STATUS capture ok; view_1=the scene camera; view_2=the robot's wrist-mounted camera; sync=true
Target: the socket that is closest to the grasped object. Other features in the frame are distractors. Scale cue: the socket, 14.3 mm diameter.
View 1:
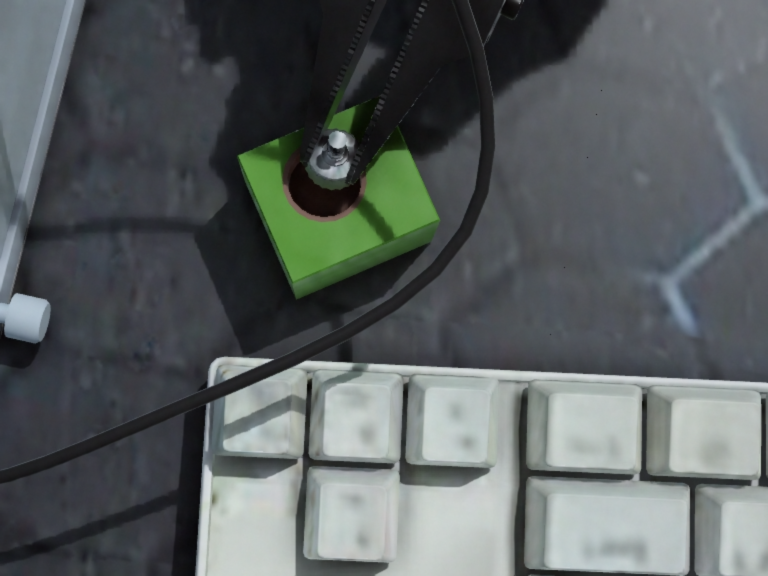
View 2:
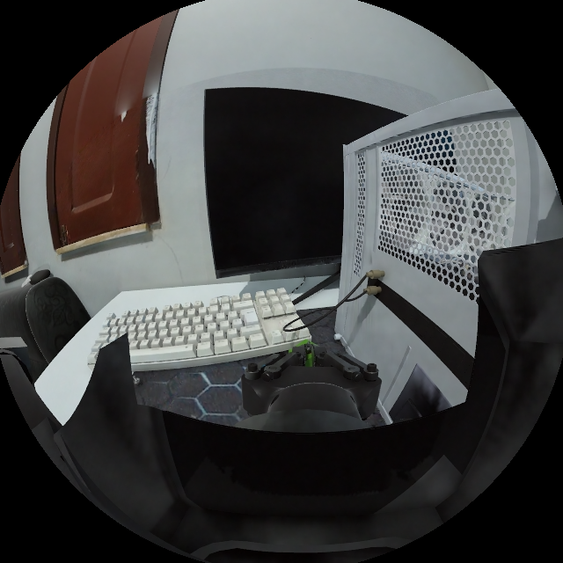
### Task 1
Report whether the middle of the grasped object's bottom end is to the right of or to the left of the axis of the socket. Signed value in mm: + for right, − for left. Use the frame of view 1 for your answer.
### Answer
2
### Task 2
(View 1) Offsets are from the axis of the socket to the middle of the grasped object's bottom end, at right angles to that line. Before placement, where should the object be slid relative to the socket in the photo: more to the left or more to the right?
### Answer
It should be slid more to the left.
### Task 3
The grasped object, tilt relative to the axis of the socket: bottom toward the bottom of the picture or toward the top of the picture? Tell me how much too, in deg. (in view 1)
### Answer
10° down
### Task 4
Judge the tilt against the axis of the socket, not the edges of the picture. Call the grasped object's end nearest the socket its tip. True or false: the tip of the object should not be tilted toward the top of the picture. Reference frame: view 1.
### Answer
False
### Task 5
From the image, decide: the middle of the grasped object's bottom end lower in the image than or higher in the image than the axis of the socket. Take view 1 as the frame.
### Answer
higher
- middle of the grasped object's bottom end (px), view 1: (332, 164)
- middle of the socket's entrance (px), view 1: (324, 180)
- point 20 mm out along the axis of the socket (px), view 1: (323, 160)
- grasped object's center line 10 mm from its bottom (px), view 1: (336, 145)
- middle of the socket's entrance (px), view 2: (308, 349)
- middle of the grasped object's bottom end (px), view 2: (308, 349)
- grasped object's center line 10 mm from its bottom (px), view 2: (308, 343)
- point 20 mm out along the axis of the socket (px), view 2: (309, 336)
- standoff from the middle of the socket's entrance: 3 mm
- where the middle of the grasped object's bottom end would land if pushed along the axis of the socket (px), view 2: (308, 351)
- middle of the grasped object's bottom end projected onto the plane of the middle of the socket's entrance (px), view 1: (332, 167)
